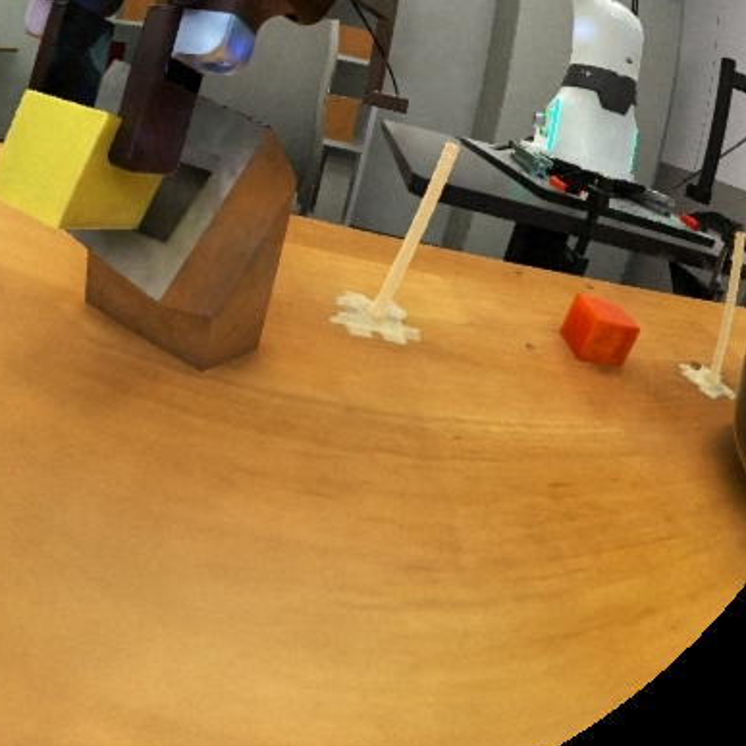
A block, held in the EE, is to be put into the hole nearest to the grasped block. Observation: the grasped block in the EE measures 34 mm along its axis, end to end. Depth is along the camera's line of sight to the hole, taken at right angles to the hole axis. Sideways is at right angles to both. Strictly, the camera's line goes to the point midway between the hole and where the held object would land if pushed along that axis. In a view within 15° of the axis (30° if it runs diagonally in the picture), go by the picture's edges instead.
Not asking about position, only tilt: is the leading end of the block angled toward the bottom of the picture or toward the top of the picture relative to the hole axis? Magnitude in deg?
up, 14.5°
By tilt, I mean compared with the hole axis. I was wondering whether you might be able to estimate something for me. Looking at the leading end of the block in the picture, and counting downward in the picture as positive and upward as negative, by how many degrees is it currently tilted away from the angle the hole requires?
-14.5°
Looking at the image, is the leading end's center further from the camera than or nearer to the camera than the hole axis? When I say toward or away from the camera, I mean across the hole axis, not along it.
further
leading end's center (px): (120, 172)
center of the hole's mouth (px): (151, 185)
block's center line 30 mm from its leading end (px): (49, 159)
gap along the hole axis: 7.4 mm
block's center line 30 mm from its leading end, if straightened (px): (59, 126)
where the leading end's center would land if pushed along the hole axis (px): (132, 181)
